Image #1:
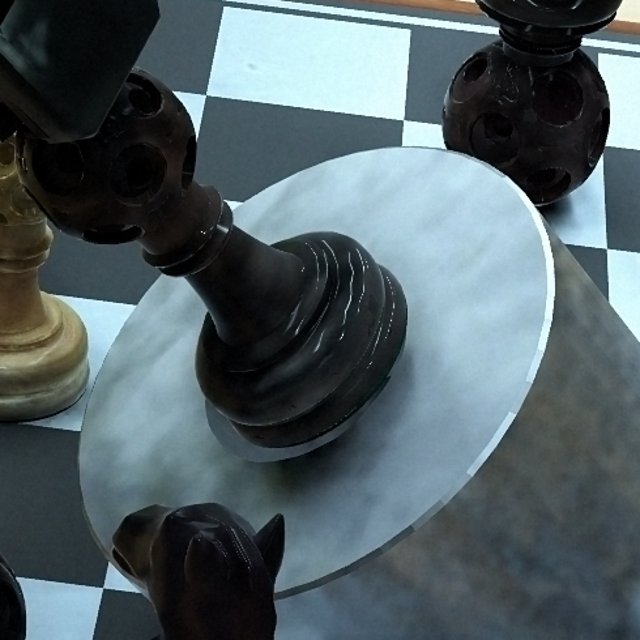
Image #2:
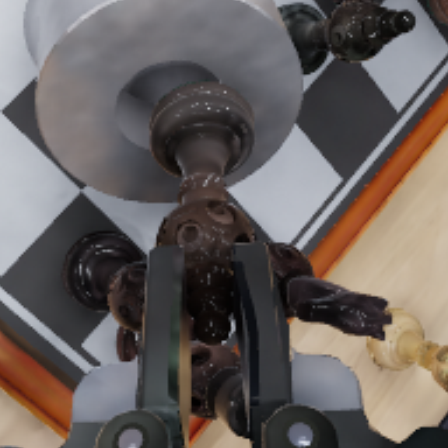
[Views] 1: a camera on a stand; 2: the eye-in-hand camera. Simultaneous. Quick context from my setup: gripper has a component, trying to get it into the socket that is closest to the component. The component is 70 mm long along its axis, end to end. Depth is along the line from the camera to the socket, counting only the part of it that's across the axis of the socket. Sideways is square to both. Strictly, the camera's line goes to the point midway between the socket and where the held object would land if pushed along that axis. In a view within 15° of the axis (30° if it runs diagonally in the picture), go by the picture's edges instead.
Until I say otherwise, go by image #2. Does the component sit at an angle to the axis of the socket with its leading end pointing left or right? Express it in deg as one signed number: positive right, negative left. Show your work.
Leading end at (201, 122)
50 mm back along its center line: (209, 265)
If it were straight, that would be at (233, 262)
The difference has a component of 23.7 px left
At about 4.55 px/mm, that's 23.7 / 4.55 = 5.2 mm
Its tail end leans asin(5.2 / 50) = 6° that way, so its leading end points right
=> 6

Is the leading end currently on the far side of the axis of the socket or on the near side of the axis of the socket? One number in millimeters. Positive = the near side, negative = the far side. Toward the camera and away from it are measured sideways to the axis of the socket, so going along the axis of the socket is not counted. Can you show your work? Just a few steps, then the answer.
Image #2: leading end at (201, 122), socket at (171, 108)
Image #1: leading end at (320, 358), socket at (305, 362)
Let g be the gap along the axis, d the offset away from image #2's camera, and s the offset to the right in image #2
s ≈ 7.3 mm
In image #2 it looks 5.2 mm out along the axis: 0.61 g + 0.79 d - 0.02 s = 5.2
In image #1 it looks -1.0 mm out along the axis: 0.76 g - 0.36 d - 0.54 s = -1.0
Solving: g = 5.2 mm, d = 2.8 mm
=> -2.8

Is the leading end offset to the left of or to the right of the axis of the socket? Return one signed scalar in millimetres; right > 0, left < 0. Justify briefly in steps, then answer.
Leading end at (201, 122), socket at (171, 108)
Gap along the axis ≈ 5.3 mm
Pushed straight in, it lands at (199, 110)
Its miss has a component of 26.6 px right
Scale that way ≈ 3.62 px/mm
Offset = 26.6 / 3.62 = 7.3 mm
=> 7.3

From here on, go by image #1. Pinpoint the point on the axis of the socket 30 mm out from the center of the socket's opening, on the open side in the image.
(185, 229)

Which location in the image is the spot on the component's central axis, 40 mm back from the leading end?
(130, 173)

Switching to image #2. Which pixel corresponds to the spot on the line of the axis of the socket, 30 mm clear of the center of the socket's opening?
(184, 182)

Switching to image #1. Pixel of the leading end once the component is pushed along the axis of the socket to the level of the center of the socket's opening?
(341, 381)
